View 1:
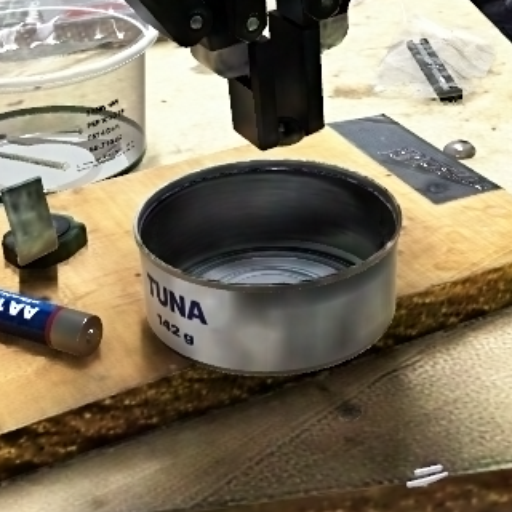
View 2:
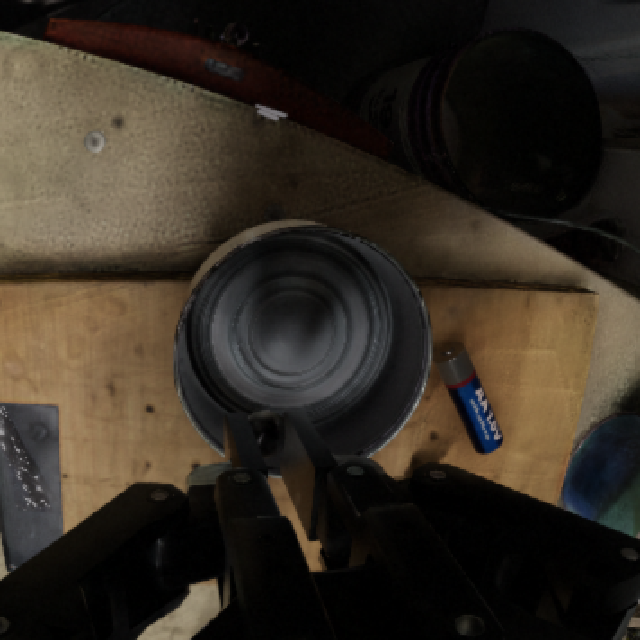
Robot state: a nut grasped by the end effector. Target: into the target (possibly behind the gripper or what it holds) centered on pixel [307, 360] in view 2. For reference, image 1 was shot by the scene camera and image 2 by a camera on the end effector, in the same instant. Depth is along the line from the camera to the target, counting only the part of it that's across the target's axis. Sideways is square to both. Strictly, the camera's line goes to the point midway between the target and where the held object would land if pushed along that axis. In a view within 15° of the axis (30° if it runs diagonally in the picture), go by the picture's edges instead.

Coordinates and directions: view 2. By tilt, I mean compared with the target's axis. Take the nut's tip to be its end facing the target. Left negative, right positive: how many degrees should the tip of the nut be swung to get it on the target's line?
4°
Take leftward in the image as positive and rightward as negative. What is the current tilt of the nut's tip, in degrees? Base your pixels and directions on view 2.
4°
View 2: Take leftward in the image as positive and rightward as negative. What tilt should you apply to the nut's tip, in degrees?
-4°
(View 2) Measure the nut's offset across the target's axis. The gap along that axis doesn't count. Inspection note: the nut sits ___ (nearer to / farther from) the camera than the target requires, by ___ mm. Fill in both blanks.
Farther from, 9 mm
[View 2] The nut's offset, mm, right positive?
-21 mm
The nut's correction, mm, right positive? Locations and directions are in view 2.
21 mm
